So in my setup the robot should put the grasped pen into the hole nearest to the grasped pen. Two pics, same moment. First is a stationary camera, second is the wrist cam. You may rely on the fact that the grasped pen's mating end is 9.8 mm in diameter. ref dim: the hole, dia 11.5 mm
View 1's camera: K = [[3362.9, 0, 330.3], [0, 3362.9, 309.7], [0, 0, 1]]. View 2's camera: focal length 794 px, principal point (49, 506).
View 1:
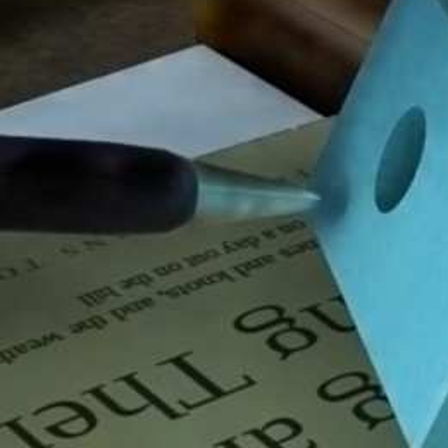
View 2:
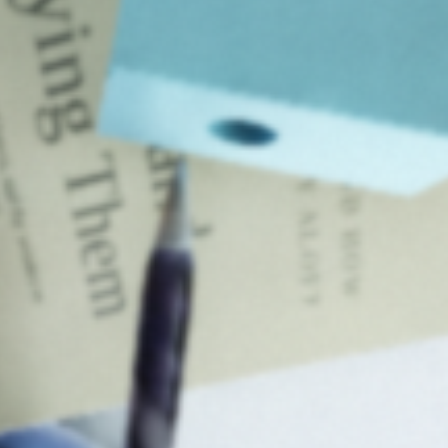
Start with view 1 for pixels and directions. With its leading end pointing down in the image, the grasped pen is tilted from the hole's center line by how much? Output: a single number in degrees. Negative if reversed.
-15

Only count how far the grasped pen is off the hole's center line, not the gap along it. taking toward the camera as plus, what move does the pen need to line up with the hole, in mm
+10.4 mm

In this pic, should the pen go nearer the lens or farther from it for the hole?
Nearer

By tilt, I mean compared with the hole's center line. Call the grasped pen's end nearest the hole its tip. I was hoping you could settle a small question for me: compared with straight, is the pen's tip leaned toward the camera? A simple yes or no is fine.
No

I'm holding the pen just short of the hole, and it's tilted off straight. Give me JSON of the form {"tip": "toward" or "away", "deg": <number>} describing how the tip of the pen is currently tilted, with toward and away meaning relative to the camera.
{"tip": "away", "deg": 3}
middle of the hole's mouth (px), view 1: (400, 159)
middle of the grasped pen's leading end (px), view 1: (322, 200)
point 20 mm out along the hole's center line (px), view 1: (223, 98)
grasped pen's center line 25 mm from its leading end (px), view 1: (94, 188)
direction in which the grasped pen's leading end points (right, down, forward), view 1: [0.93, 0.04, 0.35]
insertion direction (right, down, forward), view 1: [0.90, 0.29, 0.33]
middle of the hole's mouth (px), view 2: (242, 133)
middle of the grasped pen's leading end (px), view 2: (182, 158)
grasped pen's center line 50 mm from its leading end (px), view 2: (152, 431)
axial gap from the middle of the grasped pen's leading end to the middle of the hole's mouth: 3.0 mm
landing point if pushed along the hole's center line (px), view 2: (185, 141)
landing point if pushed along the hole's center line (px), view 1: (347, 208)
